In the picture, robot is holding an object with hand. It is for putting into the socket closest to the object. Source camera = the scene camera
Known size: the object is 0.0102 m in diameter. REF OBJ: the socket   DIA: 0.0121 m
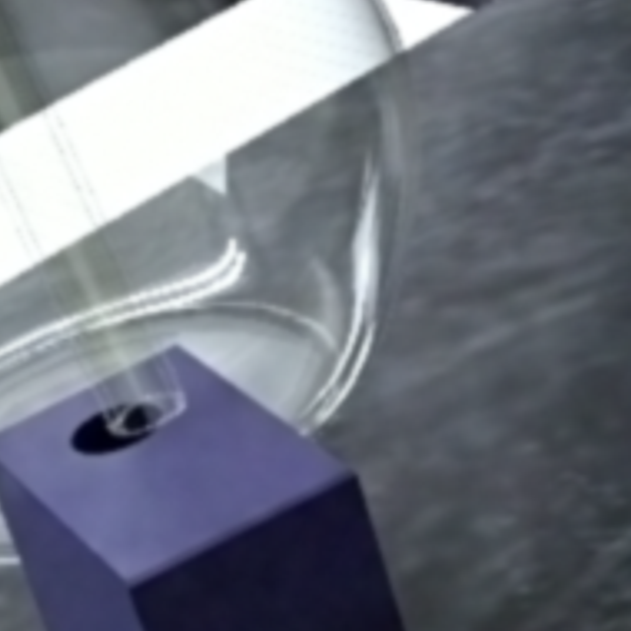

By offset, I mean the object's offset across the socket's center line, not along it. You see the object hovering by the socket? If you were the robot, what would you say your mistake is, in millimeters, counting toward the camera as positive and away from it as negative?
+2 mm
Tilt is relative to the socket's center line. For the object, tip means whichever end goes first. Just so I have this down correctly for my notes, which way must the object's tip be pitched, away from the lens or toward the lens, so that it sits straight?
Away
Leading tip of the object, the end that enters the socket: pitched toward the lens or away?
Toward the lens
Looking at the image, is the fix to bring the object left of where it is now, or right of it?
The fix is to bring it left.
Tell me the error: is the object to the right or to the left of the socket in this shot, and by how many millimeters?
To the right, 4 millimeters
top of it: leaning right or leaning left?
left
